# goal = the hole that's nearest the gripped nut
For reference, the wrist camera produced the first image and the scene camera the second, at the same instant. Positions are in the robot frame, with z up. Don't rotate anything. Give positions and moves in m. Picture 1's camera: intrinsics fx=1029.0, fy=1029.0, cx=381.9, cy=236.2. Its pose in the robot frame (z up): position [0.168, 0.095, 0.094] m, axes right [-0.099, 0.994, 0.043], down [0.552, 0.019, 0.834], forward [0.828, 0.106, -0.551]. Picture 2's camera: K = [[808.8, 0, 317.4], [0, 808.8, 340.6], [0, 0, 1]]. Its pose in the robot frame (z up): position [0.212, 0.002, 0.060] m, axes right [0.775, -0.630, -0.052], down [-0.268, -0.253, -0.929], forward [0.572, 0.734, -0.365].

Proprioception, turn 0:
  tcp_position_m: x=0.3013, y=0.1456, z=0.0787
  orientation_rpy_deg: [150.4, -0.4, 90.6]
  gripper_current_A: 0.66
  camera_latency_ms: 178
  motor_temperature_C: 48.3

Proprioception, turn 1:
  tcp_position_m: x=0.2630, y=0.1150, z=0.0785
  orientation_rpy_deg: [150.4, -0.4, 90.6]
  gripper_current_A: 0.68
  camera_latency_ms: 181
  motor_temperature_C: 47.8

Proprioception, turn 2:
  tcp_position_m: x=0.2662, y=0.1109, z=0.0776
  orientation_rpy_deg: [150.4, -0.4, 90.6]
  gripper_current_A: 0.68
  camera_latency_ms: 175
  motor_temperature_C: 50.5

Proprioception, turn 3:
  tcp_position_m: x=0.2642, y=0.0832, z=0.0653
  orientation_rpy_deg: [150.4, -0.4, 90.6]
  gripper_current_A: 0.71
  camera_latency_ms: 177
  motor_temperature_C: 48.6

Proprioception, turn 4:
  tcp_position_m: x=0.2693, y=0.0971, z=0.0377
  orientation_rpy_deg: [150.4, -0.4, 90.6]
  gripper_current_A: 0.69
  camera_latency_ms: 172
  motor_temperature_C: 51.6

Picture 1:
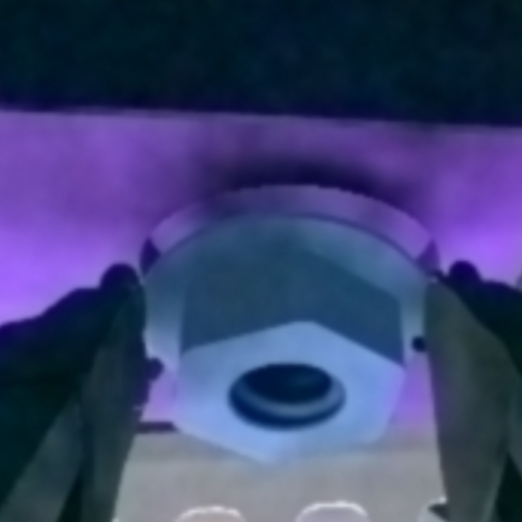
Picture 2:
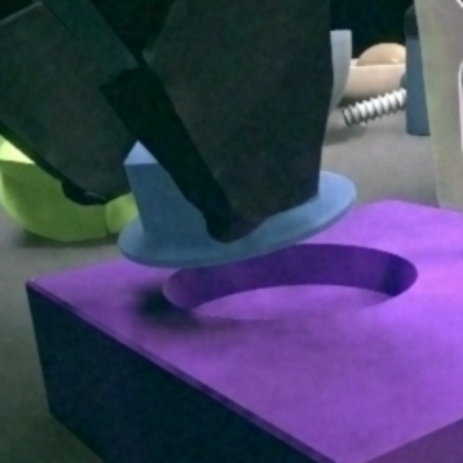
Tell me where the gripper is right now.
x=0.2693, y=0.0971, z=0.0377
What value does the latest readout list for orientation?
[150.4, -0.4, 90.6]
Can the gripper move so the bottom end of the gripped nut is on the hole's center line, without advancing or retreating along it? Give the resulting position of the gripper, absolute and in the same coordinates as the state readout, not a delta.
x=0.2782, y=0.0978, z=0.0377
